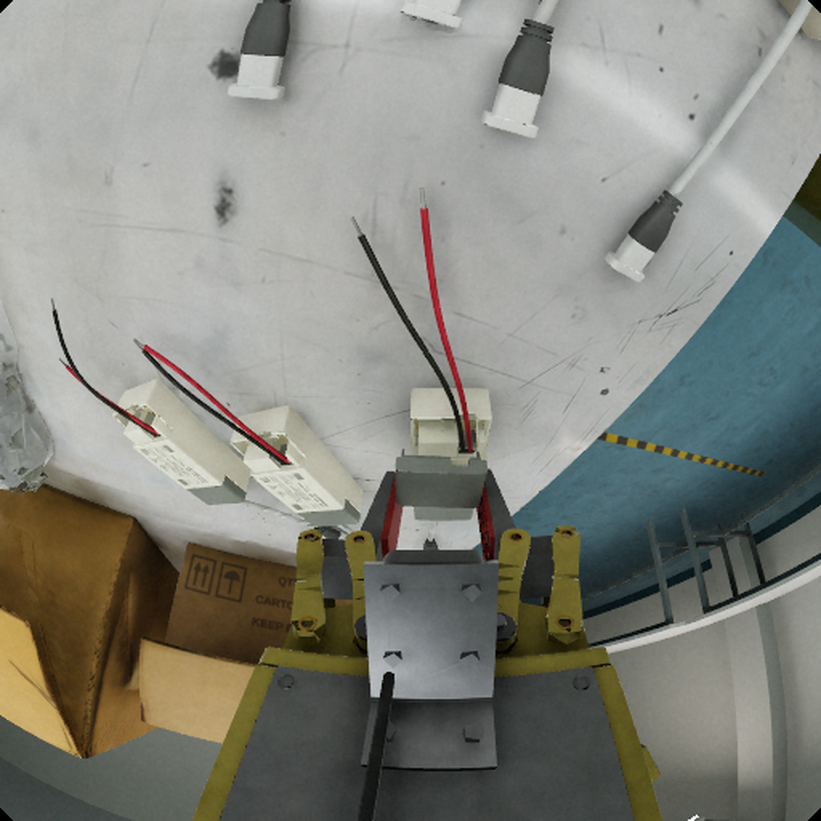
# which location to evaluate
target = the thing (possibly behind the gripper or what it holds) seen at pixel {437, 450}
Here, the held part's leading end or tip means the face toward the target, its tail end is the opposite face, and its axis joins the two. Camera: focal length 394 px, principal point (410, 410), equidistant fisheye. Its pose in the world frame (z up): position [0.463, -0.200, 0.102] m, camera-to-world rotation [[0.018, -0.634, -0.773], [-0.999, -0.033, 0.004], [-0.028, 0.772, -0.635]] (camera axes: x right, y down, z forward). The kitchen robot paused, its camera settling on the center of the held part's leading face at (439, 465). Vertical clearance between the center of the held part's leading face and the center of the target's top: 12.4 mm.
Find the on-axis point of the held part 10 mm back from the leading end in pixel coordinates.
(439, 480)
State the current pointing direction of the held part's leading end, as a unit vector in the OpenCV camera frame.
[0.04, -0.63, 0.77]
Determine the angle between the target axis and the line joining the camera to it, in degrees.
56
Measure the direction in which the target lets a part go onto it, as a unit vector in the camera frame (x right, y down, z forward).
[0.03, -0.77, 0.63]
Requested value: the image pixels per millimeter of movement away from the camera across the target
1.1
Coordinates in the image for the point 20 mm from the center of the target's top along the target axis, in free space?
(438, 484)
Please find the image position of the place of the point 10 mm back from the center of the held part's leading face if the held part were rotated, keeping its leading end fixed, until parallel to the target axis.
(439, 483)
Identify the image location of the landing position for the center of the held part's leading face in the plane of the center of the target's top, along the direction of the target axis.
(438, 443)
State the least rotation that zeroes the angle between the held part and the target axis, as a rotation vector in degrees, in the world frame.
[1, -11, 0]
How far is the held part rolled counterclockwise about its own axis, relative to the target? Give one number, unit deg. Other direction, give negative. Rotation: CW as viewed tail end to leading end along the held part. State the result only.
-3
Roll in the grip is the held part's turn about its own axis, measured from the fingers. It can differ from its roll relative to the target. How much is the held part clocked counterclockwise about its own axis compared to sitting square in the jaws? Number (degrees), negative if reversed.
-5
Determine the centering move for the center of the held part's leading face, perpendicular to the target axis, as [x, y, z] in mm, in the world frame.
[-5.8, 0.1, 0.0]
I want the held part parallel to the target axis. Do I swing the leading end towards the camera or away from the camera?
towards
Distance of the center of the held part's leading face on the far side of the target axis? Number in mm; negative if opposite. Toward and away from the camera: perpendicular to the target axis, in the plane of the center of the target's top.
-5.7
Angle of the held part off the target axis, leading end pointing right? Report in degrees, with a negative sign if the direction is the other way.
0
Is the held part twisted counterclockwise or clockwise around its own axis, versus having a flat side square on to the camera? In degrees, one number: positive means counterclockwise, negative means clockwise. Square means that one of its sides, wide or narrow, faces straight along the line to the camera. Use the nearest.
-5
